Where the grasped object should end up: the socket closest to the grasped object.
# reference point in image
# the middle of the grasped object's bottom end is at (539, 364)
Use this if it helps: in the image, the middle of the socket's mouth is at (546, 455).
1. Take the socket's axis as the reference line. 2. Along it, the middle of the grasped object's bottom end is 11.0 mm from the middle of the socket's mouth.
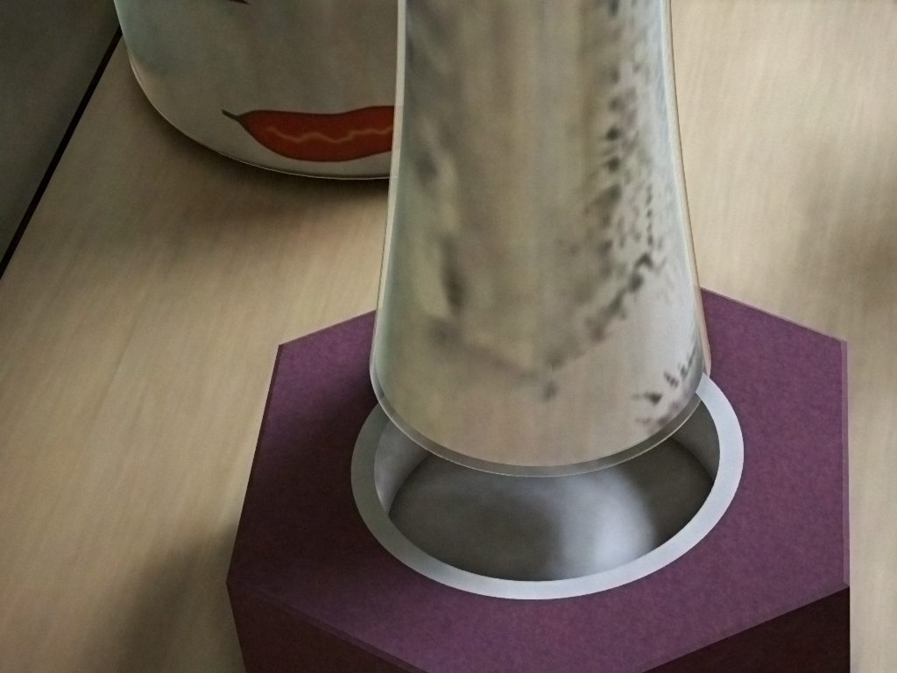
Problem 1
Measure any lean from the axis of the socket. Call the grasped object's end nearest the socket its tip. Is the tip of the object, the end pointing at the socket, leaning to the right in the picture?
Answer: No
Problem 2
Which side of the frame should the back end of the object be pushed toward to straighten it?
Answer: Left
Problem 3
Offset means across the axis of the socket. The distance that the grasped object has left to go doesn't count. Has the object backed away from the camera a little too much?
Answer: Yes
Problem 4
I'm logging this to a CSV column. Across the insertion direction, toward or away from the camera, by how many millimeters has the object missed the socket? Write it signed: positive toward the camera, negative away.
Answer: -12.6
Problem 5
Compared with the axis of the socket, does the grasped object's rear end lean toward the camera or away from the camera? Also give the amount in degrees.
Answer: away, 1 deg
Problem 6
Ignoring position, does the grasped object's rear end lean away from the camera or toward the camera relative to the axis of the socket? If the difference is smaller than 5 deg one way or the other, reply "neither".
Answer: neither
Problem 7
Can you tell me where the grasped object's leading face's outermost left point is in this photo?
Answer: (369, 373)
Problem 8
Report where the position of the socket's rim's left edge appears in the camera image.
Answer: (374, 473)
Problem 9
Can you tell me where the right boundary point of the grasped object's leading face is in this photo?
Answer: (709, 355)
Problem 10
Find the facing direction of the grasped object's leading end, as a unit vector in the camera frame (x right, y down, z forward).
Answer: [0.03, 0.76, 0.65]
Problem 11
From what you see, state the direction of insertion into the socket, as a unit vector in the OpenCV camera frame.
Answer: [0.10, 0.75, 0.66]
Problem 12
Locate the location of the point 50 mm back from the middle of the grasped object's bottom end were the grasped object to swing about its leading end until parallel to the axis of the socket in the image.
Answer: (517, 146)
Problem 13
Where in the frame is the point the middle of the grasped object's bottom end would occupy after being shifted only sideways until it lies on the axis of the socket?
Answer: (541, 411)
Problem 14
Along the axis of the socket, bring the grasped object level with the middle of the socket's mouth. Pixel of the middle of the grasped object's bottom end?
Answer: (544, 408)
